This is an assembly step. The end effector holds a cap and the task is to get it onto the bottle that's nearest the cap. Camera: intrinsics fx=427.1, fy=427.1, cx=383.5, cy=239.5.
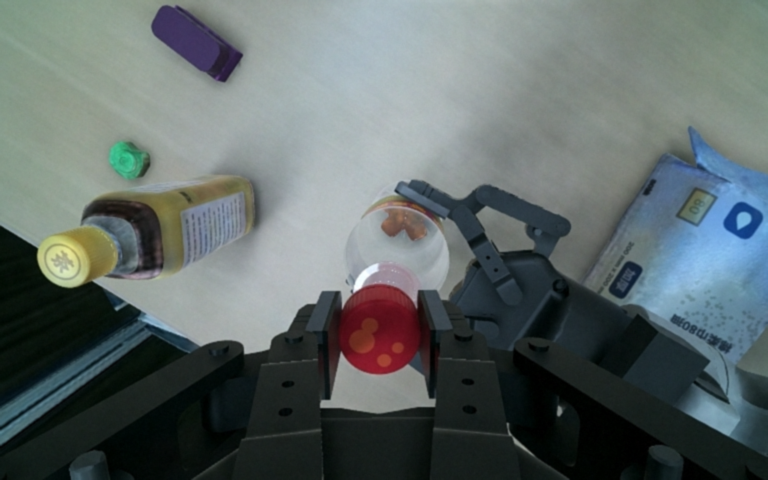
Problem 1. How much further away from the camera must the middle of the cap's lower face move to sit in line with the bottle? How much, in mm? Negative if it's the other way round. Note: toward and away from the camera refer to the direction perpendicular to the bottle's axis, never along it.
5

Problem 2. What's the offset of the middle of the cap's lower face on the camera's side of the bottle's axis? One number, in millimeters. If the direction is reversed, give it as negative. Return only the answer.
5

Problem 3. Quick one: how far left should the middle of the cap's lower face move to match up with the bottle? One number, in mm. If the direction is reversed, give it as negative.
-1

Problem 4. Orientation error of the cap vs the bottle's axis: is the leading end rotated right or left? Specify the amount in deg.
left, 6°

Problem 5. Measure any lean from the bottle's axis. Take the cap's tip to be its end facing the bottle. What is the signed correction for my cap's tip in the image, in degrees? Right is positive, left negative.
6°
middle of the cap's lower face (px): [379, 320]
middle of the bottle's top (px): [384, 307]
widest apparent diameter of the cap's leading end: 77 px
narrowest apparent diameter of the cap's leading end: 71 px
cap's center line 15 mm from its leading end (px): [380, 338]
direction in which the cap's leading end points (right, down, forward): [-0.02, -0.24, 0.97]
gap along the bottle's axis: 24 mm
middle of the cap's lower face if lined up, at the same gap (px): [379, 331]
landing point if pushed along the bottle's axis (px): [384, 296]
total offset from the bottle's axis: 5 mm
